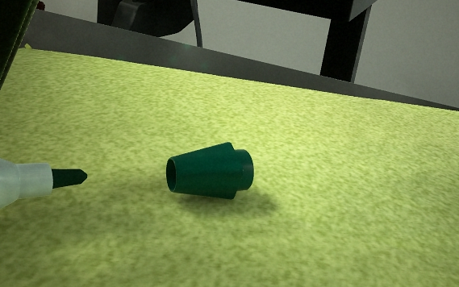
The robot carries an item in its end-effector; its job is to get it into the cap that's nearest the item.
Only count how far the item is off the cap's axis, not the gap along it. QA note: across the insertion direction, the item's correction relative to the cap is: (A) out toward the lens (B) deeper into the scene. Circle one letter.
B
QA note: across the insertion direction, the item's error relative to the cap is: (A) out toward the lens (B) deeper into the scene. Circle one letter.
A
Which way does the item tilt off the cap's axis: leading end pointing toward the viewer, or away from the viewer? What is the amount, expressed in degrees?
away, 11°
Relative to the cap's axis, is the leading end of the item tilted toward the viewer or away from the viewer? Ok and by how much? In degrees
away, 11°
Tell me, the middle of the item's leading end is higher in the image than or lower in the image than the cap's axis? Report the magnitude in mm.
higher, 1.6 mm
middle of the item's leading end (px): (86, 175)
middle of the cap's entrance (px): (171, 174)
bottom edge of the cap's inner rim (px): (172, 190)
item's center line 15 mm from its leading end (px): (37, 179)
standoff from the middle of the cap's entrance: 28.5 mm
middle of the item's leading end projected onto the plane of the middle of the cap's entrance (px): (173, 170)
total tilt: 11°
